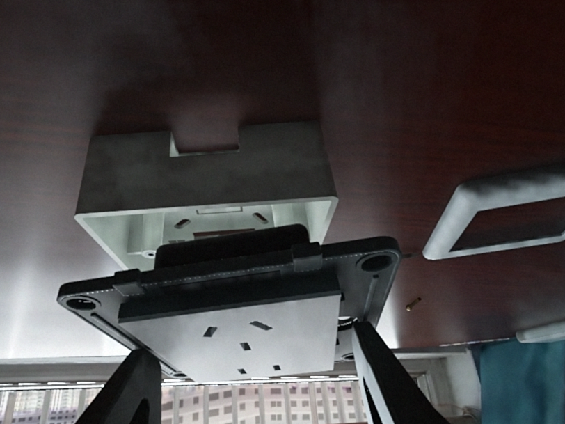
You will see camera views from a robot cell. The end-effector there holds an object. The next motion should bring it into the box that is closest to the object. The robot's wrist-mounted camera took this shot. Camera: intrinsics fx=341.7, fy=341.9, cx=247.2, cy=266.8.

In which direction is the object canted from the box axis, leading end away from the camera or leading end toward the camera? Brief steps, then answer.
Leading end at (244, 274)
20 mm back along its center line: (247, 327)
If it were straight, that would be at (248, 330)
The difference has a component of 2.2 px toward the camera
At about 0.68 px/mm, that's 2.2 / 0.68 = 3.2 mm
Its rear end leans asin(3.2 / 20) = 9° that way, so its leading end points away from the camera
Answer: Away
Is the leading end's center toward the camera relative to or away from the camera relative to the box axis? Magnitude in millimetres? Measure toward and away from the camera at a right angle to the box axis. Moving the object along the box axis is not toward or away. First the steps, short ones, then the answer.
Leading end at (244, 274), box at (219, 259)
Gap along the axis ≈ 17.8 mm
Pushed straight in, it lands at (241, 230)
Its miss has a component of 28.1 px toward the camera
Scale that way ≈ 1.08 px/mm
Offset = 28.1 / 1.08 = 26.0 mm
Answer: 26.0 mm toward
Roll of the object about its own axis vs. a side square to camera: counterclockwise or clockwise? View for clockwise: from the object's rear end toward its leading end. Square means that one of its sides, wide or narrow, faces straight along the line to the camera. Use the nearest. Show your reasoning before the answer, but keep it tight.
Across its leading end, its midline runs from (184, 283) to (307, 265)
Square to the camera, that would run from (181, 278) to (307, 271)
So it's rolled about 9° counterclockwise
Answer: Counterclockwise
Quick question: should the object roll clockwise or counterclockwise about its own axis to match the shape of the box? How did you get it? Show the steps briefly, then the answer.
Across its leading end, its midline runs from (184, 283) to (307, 265)
Matched to the box, that would run from (182, 278) to (307, 270)
So it's rolled about 8° counterclockwise
Answer: Clockwise
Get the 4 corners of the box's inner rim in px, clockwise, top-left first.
(80, 217), (332, 199), (302, 285), (152, 295)
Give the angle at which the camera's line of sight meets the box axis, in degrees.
66
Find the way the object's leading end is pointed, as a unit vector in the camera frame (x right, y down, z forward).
[-0.05, -0.85, 0.53]
